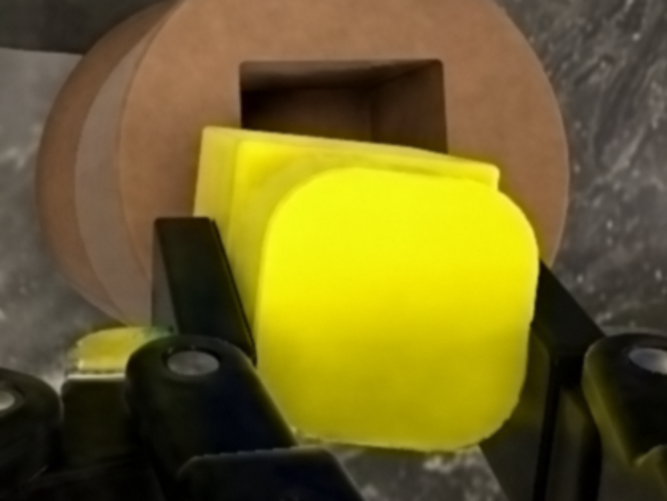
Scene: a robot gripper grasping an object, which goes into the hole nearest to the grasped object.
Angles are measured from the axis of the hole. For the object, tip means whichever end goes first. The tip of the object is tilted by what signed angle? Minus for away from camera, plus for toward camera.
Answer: -7°
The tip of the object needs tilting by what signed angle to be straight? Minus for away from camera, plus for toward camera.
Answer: +7°
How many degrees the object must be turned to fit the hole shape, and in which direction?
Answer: 7° counterclockwise
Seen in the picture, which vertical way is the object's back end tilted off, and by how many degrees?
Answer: Down, 8°
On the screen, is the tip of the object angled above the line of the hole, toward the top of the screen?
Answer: Yes
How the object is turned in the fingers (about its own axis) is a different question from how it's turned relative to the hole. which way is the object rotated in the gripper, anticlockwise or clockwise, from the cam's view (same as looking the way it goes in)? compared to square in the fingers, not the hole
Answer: clockwise
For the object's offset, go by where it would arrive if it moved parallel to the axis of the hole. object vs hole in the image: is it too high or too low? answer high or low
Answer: low
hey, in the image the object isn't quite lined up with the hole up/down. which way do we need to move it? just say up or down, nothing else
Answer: up
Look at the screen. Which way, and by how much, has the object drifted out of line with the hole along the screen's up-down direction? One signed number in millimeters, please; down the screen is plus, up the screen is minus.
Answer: +9.9 mm
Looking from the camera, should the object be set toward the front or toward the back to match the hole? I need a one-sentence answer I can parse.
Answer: It should be set toward the back.
